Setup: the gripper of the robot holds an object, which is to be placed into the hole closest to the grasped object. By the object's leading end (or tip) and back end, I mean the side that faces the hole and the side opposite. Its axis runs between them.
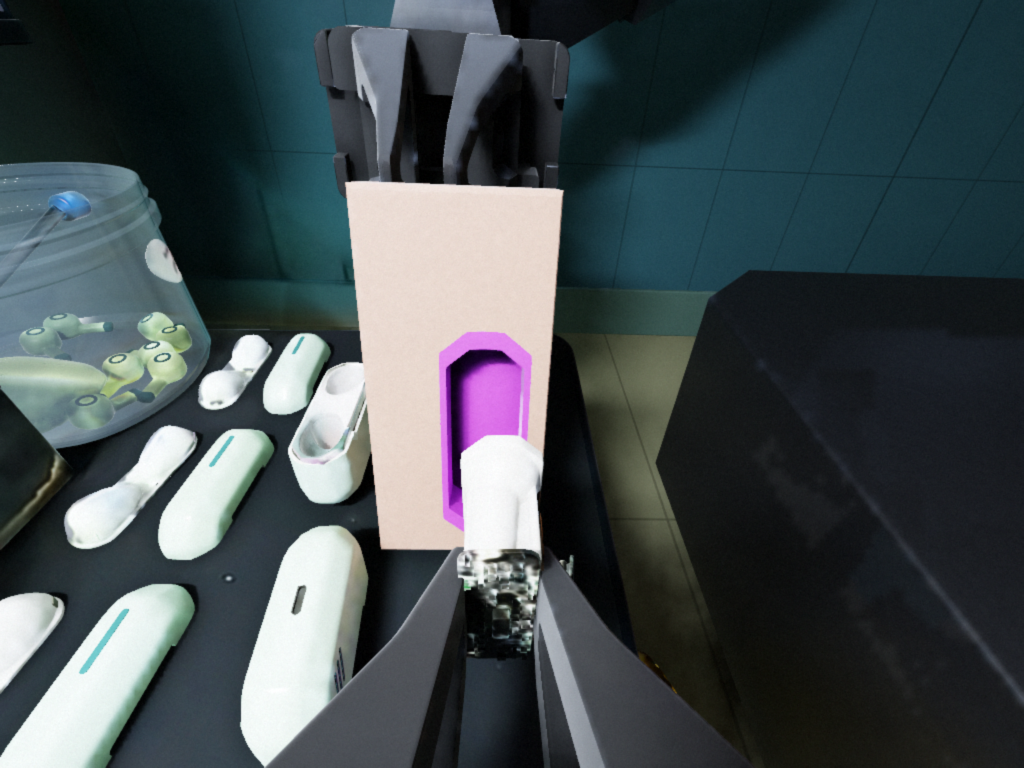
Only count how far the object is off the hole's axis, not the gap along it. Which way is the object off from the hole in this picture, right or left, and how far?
Right, 4.9 mm

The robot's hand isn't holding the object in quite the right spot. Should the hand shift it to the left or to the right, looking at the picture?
It should shift it to the left.

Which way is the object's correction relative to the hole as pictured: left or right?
Left

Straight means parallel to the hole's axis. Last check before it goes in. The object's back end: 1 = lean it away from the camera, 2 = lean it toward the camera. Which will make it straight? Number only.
2

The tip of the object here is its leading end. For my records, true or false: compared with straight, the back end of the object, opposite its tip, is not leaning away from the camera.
False

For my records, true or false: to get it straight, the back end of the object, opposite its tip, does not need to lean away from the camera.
True
